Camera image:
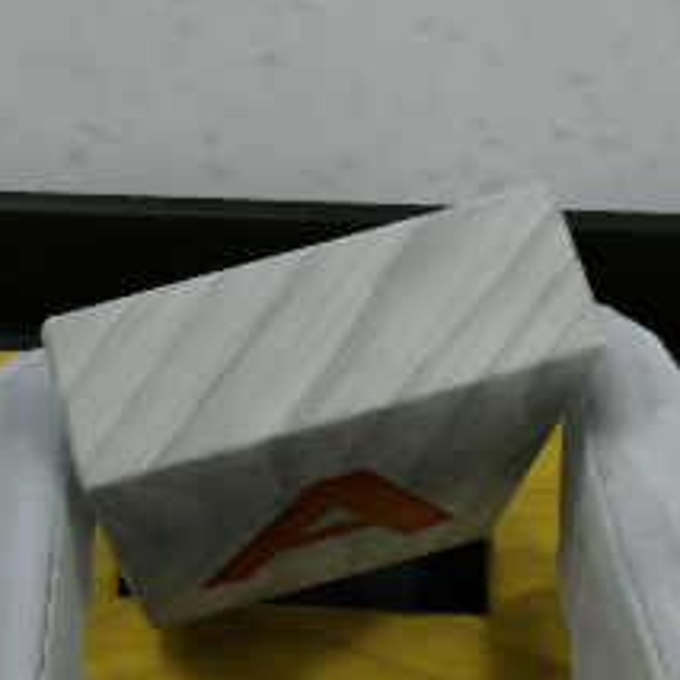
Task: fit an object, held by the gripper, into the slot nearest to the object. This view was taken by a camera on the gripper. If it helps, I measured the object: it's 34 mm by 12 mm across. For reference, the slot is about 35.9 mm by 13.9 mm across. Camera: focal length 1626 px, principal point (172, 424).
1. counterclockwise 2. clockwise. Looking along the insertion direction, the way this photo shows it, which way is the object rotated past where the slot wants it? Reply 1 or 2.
1
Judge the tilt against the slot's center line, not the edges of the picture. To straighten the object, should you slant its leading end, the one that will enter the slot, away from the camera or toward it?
toward
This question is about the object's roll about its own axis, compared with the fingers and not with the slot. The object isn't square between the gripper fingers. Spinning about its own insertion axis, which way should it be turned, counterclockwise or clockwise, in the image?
clockwise
